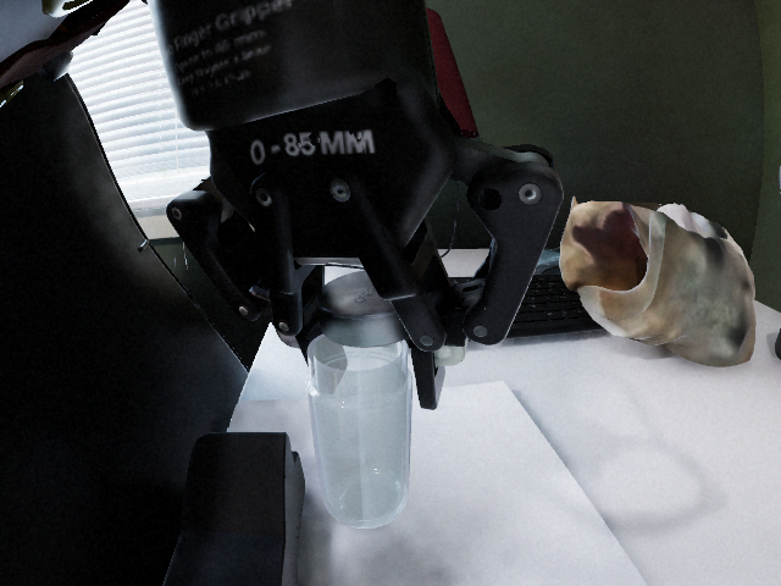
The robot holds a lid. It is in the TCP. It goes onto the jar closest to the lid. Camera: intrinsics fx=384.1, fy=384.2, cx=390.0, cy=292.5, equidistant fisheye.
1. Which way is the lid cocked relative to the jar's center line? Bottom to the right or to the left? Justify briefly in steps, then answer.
Bottom at (373, 318)
10 mm back along its center line: (371, 296)
If it were straight, that would be at (373, 295)
The difference has a component of 2.4 px to the left
At about 2.48 px/mm, that's 2.4 / 2.48 = 1.0 mm
Its back end leans asin(1.0 / 10) = 6° that way, so its bottom points to the right
=> Right
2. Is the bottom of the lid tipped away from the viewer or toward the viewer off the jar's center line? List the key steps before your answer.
If it were straight, the lid would be seen about 66° from end-on
It's seen about 62° from end-on
Its back end leans 66 - 62 = 4° toward the viewer, so its bottom points away from the viewer
=> Away
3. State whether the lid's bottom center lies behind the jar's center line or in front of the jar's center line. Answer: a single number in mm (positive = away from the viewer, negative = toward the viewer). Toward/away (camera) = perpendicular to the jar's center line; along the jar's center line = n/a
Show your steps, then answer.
Bottom at (373, 318), jar at (357, 347)
Gap along the axis ≈ 4.5 mm
Pushed straight on, it lands at (374, 328)
Its miss has a component of 18.1 px away from the viewer
Scale that way ≈ 1.12 px/mm
Offset = 18.1 / 1.12 = 16.2 mm
=> 16.2
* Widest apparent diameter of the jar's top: 101 px
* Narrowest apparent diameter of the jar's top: 48 px
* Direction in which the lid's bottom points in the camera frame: [0.09, 0.90, 0.42]
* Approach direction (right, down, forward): [0.00, 0.94, 0.34]
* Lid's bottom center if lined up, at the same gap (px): (356, 336)
